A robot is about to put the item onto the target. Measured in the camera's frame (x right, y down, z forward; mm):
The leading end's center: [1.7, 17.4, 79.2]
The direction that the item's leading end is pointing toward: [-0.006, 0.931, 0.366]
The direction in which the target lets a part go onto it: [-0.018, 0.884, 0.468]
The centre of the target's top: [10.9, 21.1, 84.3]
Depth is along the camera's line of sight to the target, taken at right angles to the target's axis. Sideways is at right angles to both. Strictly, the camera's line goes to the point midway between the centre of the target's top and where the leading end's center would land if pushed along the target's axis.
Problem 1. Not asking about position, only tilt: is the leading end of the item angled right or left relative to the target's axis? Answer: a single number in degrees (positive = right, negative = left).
1

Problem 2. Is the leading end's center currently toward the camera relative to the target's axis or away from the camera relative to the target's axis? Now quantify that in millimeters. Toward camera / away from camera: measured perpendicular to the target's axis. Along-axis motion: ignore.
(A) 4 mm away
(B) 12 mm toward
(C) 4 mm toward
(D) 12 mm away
C

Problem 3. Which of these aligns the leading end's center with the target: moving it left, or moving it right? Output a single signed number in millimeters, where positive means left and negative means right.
-9

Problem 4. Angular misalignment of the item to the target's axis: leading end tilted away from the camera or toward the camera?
toward
